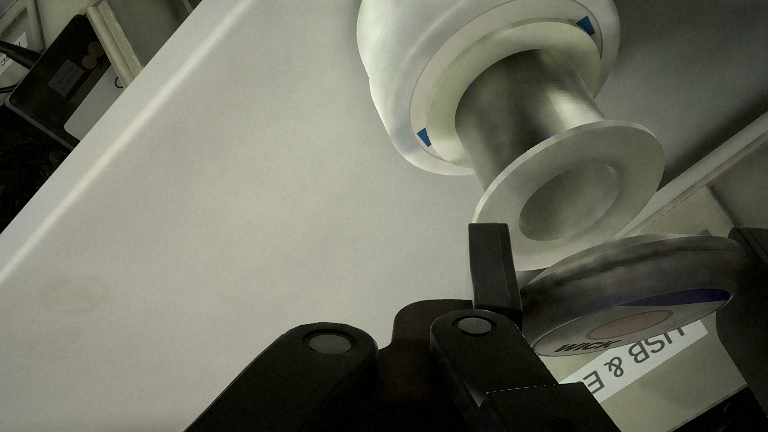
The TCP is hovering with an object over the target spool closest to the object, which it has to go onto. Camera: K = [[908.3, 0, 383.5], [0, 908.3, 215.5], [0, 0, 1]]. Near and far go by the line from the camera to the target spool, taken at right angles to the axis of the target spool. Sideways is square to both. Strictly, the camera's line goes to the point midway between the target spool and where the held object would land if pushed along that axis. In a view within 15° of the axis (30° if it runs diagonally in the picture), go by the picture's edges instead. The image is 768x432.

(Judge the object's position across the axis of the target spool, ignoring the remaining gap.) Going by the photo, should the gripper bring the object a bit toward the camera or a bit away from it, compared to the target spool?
A bit away from the camera, 15.1 mm.
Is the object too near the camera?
Yes
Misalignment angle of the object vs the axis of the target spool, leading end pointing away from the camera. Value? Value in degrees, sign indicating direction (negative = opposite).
-11
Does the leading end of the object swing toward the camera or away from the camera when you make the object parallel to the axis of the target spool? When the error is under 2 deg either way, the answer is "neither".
away
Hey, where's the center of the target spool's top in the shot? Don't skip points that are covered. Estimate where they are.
[570, 204]
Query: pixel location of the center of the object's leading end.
[609, 264]
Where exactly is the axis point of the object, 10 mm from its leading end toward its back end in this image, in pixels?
[626, 318]
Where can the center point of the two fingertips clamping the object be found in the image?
[608, 272]
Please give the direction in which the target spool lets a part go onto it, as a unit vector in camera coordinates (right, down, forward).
[-0.30, -0.76, 0.58]
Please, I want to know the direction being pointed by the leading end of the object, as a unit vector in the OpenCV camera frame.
[-0.21, -0.91, 0.37]
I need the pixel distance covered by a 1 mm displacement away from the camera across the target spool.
2.5
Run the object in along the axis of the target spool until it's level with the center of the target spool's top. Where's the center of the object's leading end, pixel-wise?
[554, 167]
